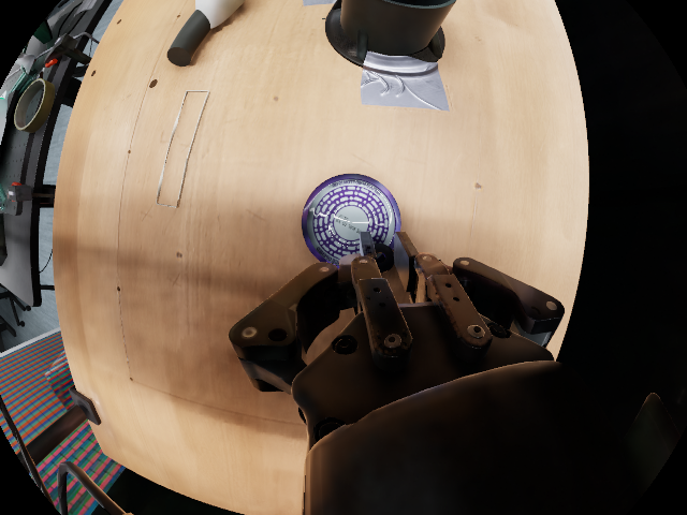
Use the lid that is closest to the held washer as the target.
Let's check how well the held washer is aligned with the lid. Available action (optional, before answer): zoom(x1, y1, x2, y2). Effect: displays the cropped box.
zoom(250, 70, 500, 320)
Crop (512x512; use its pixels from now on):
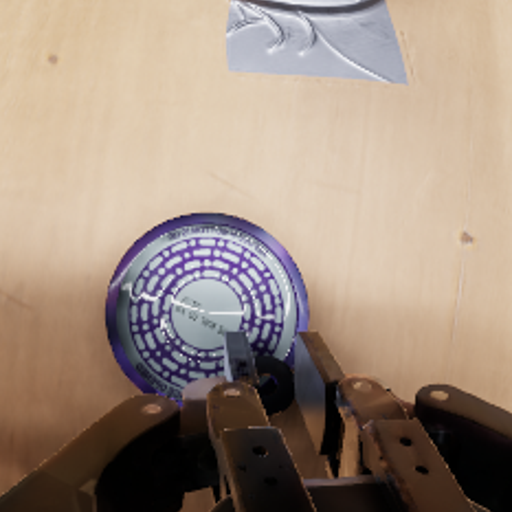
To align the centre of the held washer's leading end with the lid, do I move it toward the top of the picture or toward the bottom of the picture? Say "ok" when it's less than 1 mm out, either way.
Up
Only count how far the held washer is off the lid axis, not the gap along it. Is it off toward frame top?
No
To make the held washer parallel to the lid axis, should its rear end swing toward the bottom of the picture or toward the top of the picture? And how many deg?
Unclear from this view: probably between 6 deg down and 85 deg down. A closer look or another angle would help.
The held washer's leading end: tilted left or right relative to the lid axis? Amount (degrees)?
Can't tell exactly from this view: somewhere between 26 deg left and 53 deg right. I'd look again from closer, or from another side.
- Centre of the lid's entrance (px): [208, 314]
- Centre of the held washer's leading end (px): [265, 386]
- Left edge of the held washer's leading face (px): [234, 386]
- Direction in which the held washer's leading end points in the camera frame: [0.00, 0.31, 0.95]
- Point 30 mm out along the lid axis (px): [214, 312]
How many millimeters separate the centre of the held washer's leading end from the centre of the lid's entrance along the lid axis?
Hard to tell when looking along the axis: probably 0 to 18 mm. A side view would help.
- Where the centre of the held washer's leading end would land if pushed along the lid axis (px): [263, 384]
